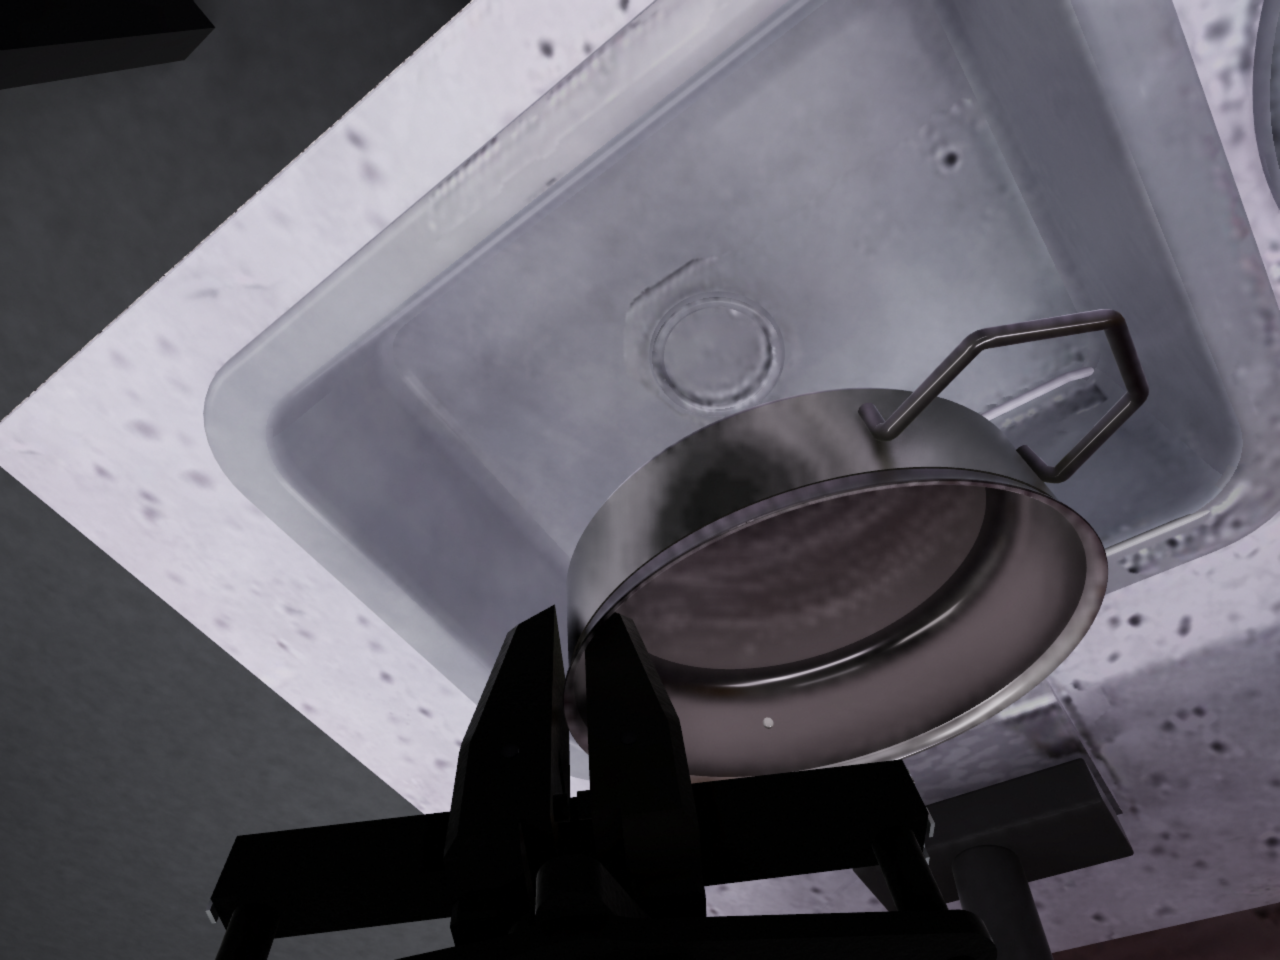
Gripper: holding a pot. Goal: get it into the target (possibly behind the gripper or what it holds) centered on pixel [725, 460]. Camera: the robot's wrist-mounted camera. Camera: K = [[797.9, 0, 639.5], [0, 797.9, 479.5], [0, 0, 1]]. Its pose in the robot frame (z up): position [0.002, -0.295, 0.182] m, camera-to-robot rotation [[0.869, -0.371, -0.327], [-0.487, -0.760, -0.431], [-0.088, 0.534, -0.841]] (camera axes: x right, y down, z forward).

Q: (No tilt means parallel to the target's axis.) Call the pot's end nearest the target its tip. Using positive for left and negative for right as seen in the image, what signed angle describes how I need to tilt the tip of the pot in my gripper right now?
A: -12°
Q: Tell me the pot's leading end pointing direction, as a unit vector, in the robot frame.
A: [-0.10, 0.31, -0.95]
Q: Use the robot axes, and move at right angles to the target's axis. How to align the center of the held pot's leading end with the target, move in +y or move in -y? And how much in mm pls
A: 3.8 mm +y
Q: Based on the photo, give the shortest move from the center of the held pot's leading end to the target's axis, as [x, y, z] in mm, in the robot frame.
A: [-13.1, 3.8, 0.0]
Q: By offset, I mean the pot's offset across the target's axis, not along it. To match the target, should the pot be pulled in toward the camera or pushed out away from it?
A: Pushed out
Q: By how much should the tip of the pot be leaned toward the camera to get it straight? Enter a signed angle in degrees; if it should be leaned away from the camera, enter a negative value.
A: -14°
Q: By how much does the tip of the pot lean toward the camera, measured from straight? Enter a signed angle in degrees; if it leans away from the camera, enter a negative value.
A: 14°
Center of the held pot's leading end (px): (790, 557)
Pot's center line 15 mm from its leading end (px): (812, 616)
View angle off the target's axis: 31 deg
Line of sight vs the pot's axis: 54 deg
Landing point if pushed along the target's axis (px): (778, 452)
